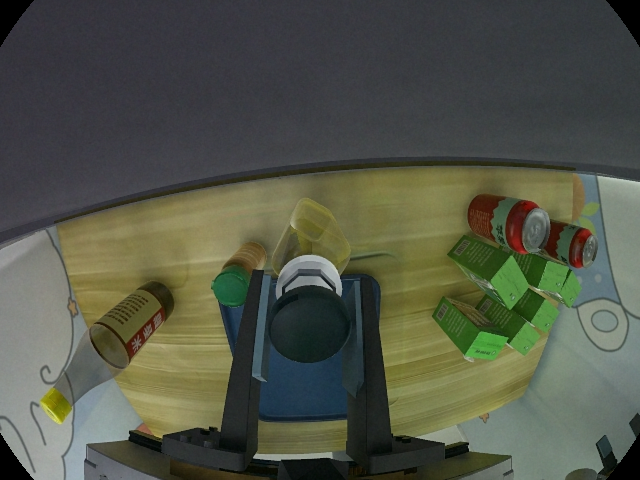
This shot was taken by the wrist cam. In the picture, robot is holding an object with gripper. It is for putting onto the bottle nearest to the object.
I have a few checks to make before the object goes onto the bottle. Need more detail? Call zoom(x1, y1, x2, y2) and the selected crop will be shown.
zoom(250, 250, 380, 380)
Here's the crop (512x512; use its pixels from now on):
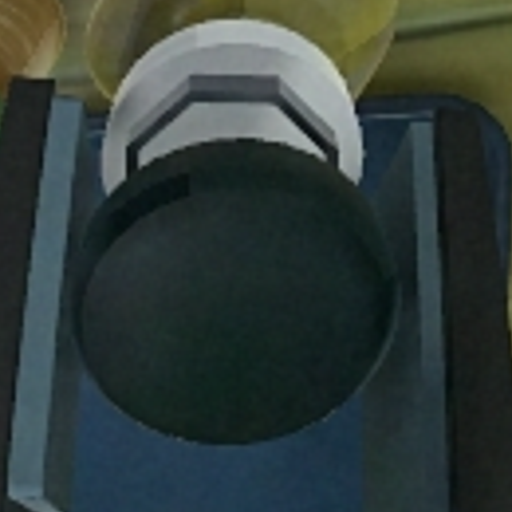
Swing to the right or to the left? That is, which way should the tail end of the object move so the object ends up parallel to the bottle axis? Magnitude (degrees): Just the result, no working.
1° left
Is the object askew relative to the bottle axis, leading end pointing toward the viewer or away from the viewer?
away
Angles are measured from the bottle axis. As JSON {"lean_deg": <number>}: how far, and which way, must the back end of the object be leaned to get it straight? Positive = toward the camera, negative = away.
{"lean_deg": -5}
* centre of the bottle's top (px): (232, 189)
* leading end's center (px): (232, 282)
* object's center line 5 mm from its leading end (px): (233, 305)
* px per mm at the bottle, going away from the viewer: 7.4
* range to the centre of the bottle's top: 12.2 cm
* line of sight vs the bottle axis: 28°
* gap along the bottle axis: 20.5 mm
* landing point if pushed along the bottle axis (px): (232, 189)
